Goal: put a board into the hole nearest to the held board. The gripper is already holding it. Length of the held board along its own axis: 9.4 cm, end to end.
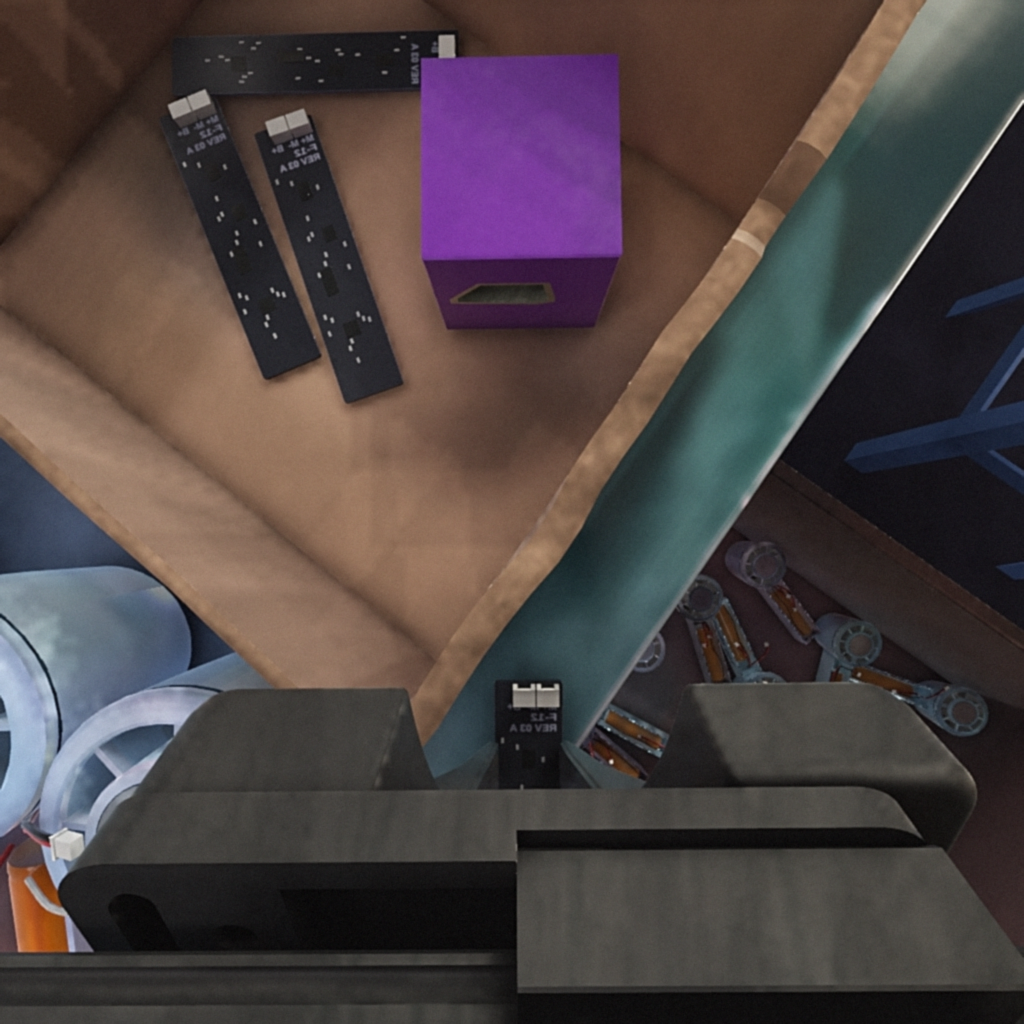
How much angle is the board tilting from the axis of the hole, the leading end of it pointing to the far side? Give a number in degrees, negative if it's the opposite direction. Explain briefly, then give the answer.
Leading end at [528, 682]
30 mm back along its center line: [528, 780]
If it were straight, that would be at [529, 791]
The difference has a component of 8.8 px to the far side
At about 1.71 px/mm, that's 8.8 / 1.71 = 5.1 mm
Its rear end leans asin(5.1 / 30) = 10° that way, so its leading end points to the near side
So: -10
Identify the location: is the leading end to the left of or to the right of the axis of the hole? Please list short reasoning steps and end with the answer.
Leading end at [528, 682], hole at [502, 294]
Gap along the axis ≈ 108.0 mm
Pushed straight in, it lands at [524, 310]
Its miss has a component of 21.8 px right
Scale that way ≈ 3.51 px/mm
Offset = 21.8 / 3.51 = 6.2 mm
So: Right
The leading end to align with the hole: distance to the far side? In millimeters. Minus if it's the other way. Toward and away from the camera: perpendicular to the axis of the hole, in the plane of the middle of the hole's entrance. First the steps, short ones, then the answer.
Leading end at [528, 682], hole at [502, 294]
Gap along the axis ≈ 108.0 mm
Pushed straight in, it lands at [524, 310]
Its miss has a component of 16.3 px to the far side
Scale that way ≈ 1.6 px/mm
Offset = 16.3 / 1.6 = 10.2 mm
So: -10.2
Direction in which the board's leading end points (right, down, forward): [-0.01, -0.99, -0.12]
